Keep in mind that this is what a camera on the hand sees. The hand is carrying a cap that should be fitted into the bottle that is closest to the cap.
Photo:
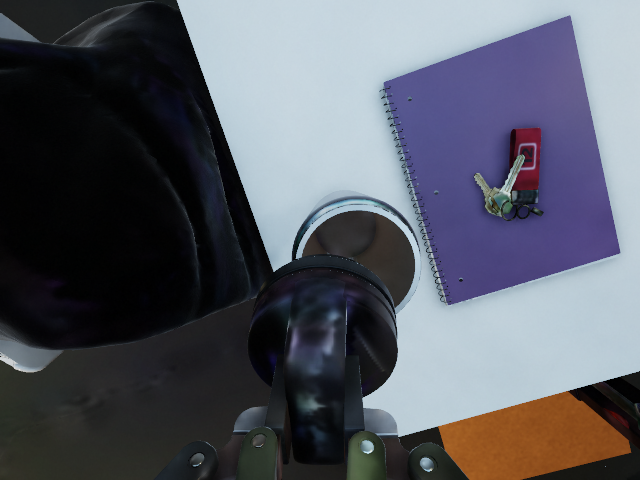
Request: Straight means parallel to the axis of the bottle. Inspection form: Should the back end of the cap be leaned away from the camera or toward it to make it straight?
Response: The back end should be leaned 19° toward the camera.
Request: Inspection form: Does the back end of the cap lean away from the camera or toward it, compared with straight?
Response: The back end leans 19° away from the camera.
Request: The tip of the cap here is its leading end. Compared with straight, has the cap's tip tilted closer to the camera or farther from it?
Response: Closer to the camera.
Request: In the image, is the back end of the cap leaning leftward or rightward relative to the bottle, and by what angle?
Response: Leftward, 4°
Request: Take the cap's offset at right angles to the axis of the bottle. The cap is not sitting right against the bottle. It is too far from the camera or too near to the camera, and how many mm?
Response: Too far from the camera, by 16.5 mm.
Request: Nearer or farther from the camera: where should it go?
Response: nearer
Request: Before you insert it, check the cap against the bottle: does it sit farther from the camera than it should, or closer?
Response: Farther
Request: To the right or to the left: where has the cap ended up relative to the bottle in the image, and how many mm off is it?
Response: To the left, 21.5 mm
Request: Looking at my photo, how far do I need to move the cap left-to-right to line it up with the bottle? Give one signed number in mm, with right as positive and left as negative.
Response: +21.5 mm
